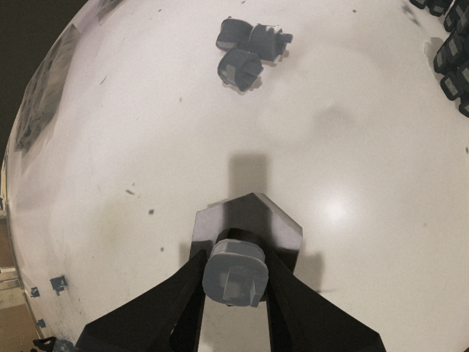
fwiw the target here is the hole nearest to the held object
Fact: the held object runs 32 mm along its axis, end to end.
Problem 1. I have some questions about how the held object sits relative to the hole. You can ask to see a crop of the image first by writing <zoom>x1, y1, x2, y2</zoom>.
<zoom>190, 210, 300, 320</zoom>
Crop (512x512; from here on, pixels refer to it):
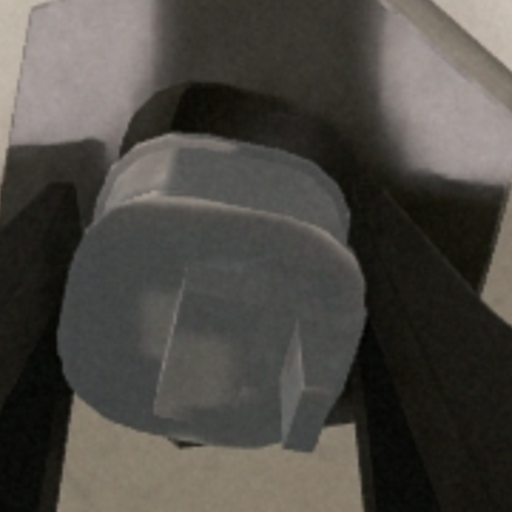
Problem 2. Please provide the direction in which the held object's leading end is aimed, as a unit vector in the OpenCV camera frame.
[0.05, -0.03, 1.00]
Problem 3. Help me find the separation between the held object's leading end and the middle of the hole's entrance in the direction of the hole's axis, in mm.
6.1 mm
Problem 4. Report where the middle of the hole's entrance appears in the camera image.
(231, 210)
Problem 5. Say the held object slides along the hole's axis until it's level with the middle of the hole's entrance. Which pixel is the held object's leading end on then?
(231, 238)
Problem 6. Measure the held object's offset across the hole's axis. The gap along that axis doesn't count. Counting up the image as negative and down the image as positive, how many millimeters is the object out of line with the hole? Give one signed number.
+3.8 mm
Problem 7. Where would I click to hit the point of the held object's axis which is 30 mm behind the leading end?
(204, 389)
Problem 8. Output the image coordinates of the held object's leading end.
(216, 252)
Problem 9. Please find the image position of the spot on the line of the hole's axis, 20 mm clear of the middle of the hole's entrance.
(177, 259)
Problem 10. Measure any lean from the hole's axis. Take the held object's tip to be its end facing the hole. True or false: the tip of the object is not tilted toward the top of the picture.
False
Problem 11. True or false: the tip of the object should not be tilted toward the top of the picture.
True
